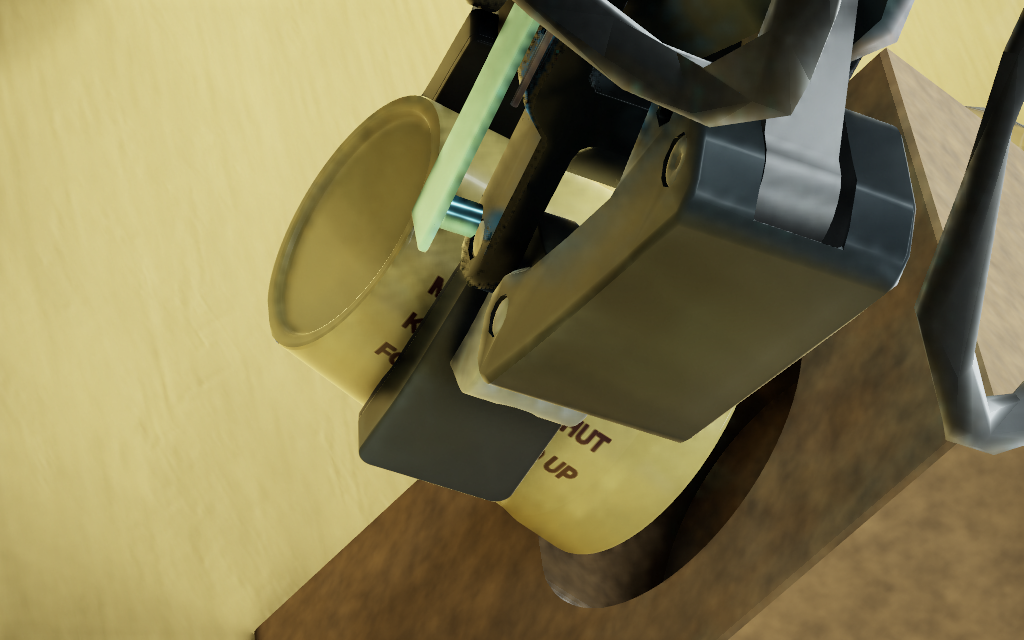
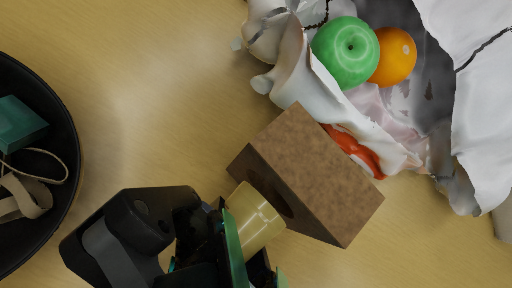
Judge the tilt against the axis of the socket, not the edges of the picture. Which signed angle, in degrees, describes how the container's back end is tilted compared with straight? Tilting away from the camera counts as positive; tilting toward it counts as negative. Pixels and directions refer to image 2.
+3°

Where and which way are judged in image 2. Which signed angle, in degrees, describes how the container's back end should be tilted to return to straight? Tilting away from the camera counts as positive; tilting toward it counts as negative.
-3°

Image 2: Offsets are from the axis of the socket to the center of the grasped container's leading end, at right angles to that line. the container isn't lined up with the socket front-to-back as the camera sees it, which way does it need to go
back, away from the camera

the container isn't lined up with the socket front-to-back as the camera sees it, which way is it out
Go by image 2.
forward, toward the camera

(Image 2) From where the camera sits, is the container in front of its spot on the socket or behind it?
in front

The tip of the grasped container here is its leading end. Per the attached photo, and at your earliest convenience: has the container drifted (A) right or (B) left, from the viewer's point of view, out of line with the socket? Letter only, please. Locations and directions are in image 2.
A

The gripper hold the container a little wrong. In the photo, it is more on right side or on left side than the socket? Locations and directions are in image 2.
Right side

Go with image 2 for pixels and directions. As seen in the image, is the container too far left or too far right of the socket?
Too far right
